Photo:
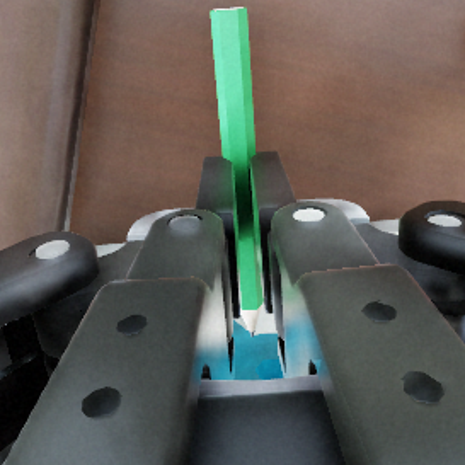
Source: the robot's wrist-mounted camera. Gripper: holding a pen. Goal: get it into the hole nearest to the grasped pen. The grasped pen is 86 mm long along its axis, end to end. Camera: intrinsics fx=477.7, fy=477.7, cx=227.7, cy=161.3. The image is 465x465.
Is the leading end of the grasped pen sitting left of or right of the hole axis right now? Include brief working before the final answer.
Leading end at (252, 336), hole at (271, 370)
Gap along the axis ≈ 7.1 mm
Pushed straight in, it lands at (254, 357)
Its miss has a component of 16.5 px left
Scale that way ≈ 3.66 px/mm
Offset = 16.5 / 3.66 = 4.5 mm
So: Left
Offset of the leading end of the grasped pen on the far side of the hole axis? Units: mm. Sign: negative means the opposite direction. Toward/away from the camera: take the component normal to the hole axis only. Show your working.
Leading end at (252, 336), hole at (271, 370)
Gap along the axis ≈ 7.1 mm
Pushed straight in, it lands at (254, 357)
Its miss has a component of 13.2 px farther from the camera
Scale that way ≈ 2.69 px/mm
Offset = 13.2 / 2.69 = 4.9 mm
So: 4.9
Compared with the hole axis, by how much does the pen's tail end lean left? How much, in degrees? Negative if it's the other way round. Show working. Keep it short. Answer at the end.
Leading end at (252, 336)
50 mm back along its center line: (240, 165)
If it were straight, that would be at (239, 165)
The difference has a component of 0.9 px right
At about 4.19 px/mm, that's 0.9 / 4.19 = 0.2 mm
Its tail end leans asin(0.2 / 50) = 0° that way
So: 0
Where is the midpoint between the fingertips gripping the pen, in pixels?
(244, 193)
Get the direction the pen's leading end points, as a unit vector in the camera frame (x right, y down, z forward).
[0.08, 0.94, 0.33]
